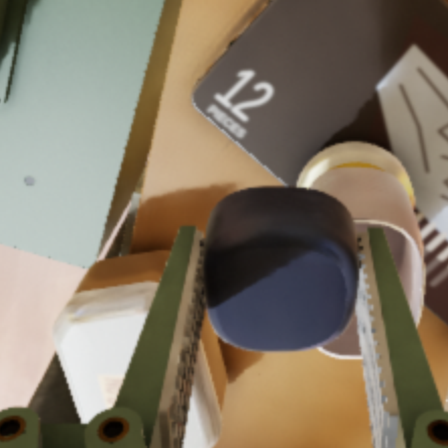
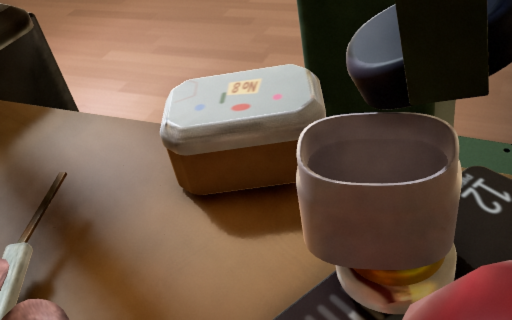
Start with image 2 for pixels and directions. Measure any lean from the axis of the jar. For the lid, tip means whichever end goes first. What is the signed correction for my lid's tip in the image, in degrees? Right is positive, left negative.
-23.7°

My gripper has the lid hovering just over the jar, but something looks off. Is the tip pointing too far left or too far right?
Too far right.

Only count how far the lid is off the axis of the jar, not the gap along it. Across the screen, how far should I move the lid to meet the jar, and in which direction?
22 mm to the left

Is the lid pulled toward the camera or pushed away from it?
pushed

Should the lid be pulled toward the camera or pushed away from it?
pulled

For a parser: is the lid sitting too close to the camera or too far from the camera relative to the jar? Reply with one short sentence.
It is too far from the camera.
